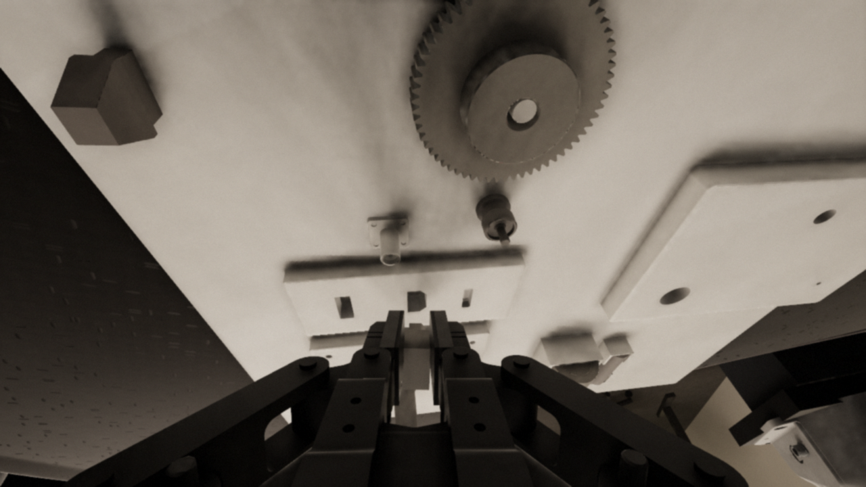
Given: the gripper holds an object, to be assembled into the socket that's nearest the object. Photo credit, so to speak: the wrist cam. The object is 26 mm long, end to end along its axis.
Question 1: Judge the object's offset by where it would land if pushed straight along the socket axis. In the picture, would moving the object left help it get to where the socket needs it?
No

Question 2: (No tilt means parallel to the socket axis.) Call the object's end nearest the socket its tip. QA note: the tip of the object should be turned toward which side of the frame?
Left

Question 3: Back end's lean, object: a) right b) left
b

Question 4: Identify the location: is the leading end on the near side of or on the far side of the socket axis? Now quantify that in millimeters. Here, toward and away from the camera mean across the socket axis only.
7.3 mm to the far side

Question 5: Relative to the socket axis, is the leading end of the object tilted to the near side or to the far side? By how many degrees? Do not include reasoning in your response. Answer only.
30° to the far side
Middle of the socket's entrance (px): [417, 301]
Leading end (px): [416, 337]
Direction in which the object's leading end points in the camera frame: [-0.03, -0.28, 0.96]
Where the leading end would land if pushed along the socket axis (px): [414, 310]
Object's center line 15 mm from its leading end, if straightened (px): [419, 366]
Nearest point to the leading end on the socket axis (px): [420, 330]
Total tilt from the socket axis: 30°
